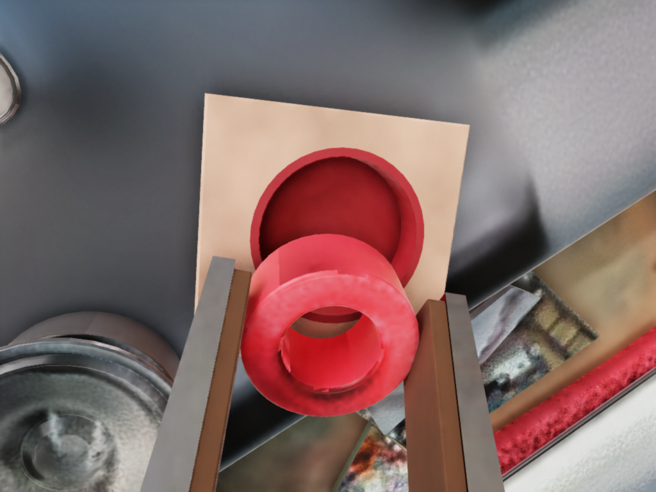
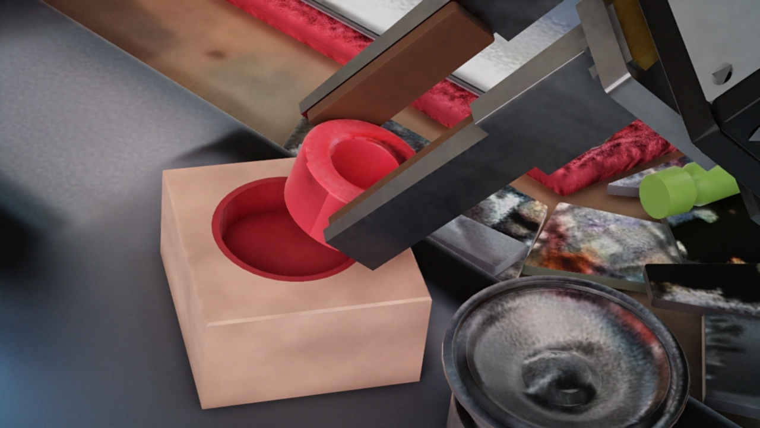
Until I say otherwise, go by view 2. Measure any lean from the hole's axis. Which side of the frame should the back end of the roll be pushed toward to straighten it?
Left
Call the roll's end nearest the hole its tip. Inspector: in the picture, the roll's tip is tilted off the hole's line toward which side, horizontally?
Left
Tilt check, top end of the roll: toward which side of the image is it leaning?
Right
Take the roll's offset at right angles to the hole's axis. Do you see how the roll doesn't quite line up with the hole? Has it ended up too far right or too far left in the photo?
It's ended up too far right.
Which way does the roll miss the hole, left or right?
right
